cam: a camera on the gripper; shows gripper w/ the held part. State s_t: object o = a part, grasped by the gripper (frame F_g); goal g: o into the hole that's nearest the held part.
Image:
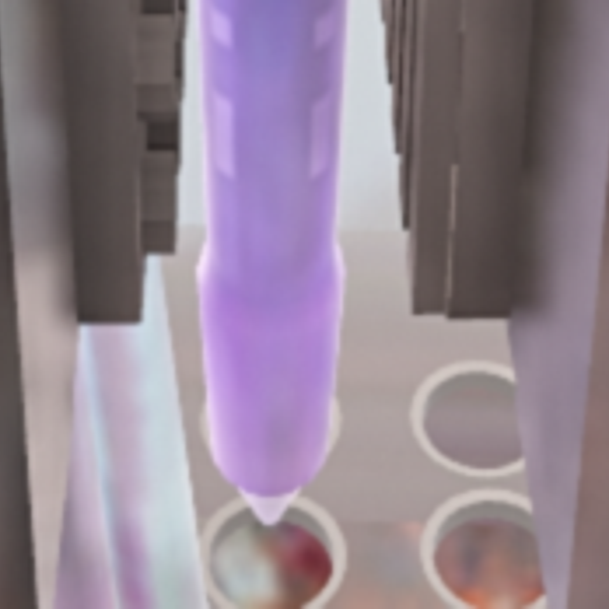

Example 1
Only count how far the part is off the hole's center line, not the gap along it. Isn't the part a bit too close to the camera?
No

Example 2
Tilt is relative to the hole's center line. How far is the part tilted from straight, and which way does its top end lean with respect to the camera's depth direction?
11.2 degrees, top end toward the camera
